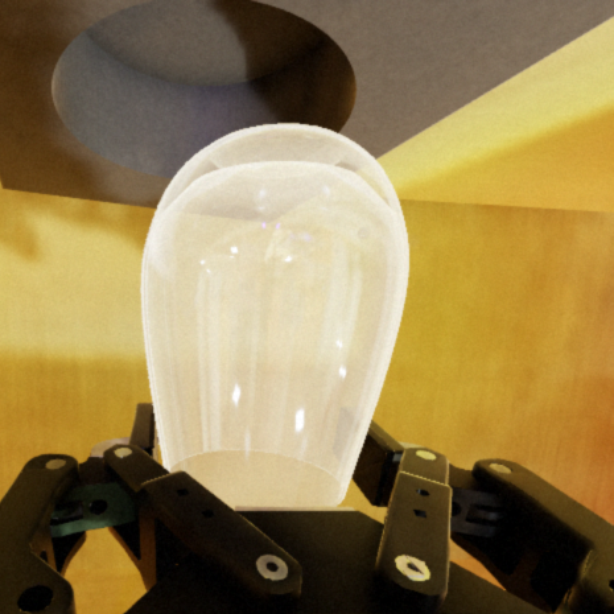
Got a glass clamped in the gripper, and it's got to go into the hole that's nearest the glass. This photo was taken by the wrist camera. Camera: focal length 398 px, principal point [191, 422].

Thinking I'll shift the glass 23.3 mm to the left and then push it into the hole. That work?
Not yet. Swing the glass's back end 4.4° nearer to the camera, pivoting on its leading end. Then make that move, and guide it straight in.
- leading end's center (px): [276, 155]
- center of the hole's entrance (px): [202, 120]
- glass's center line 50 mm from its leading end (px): [264, 321]
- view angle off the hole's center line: 63.1°
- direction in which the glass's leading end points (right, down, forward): [0.03, -0.97, -0.25]
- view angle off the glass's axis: 70.9°
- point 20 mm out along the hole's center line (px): [201, 190]
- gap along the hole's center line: 10.8 mm
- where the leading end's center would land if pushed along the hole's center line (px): [278, 117]
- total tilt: 4.5°
